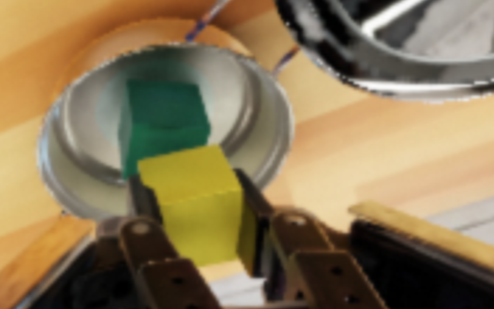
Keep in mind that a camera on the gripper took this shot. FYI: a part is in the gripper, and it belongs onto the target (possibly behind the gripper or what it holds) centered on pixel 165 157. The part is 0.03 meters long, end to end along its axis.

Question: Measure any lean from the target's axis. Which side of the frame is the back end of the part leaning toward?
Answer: Right
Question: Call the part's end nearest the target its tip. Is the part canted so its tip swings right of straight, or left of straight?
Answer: Left
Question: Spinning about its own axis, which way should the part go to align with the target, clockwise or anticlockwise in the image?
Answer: It should go clockwise.
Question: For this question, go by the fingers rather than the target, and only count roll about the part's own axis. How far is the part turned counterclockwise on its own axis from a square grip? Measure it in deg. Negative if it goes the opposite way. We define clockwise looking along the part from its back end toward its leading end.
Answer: 10
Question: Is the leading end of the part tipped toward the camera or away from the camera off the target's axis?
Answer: away
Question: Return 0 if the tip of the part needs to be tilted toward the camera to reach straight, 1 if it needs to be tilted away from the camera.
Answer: 0
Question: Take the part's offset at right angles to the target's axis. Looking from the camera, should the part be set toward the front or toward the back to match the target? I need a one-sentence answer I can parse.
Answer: It should be set toward the front.
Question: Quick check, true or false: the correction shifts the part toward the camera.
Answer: True
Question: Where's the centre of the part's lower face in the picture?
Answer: [182, 184]
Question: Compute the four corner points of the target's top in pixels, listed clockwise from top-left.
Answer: [132, 125], [213, 129], [193, 184], [122, 182]
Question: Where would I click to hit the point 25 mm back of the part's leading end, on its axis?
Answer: [196, 226]
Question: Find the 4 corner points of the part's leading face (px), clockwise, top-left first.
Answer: [136, 160], [217, 142], [224, 207], [150, 222]
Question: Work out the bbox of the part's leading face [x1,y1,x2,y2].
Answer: [136, 142, 224, 222]
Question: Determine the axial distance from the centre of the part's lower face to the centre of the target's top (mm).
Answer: 14 mm
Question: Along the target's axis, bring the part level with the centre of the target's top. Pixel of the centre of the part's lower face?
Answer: [176, 159]
